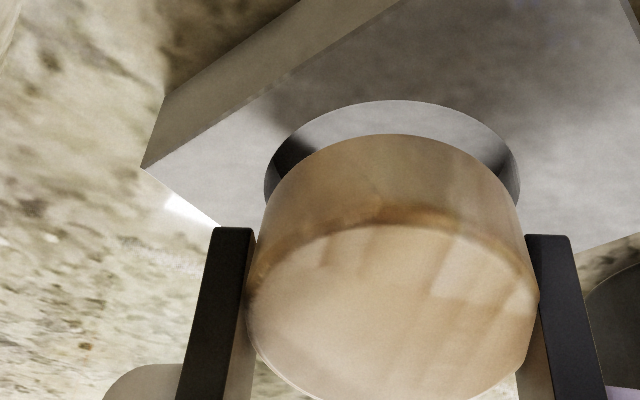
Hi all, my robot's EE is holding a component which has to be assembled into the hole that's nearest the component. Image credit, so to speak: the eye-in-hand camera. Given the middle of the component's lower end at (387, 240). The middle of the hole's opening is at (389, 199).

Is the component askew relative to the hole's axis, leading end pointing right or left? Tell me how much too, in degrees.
Right, 0.6 deg

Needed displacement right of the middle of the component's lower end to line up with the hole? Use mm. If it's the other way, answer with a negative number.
0.5

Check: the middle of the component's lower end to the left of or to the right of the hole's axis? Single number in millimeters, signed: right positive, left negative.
-0.5

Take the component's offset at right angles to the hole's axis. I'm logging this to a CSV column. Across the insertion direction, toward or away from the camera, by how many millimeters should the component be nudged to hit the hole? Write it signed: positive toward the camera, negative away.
-2.5

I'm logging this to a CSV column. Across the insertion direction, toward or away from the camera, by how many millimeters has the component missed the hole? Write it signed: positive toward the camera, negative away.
2.5

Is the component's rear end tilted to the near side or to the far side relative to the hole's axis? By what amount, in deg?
Near side, 11.7 deg

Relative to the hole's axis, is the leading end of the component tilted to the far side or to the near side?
Far side

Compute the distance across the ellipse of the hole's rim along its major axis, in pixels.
256 px

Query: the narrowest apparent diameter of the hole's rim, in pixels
171 px

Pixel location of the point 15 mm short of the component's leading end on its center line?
(388, 296)

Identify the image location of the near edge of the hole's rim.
(387, 100)

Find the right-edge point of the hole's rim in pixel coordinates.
(519, 196)

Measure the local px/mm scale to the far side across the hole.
3.1

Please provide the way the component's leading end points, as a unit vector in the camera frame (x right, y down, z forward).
[0.08, -0.60, 0.80]

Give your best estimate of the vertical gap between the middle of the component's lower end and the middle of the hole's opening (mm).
13.1 mm

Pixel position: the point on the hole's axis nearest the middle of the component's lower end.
(390, 248)

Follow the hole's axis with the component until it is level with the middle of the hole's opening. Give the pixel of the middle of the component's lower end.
(386, 191)

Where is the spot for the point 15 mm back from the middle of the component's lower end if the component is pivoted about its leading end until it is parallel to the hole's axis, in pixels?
(389, 307)

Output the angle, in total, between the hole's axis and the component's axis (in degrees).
11.7 deg
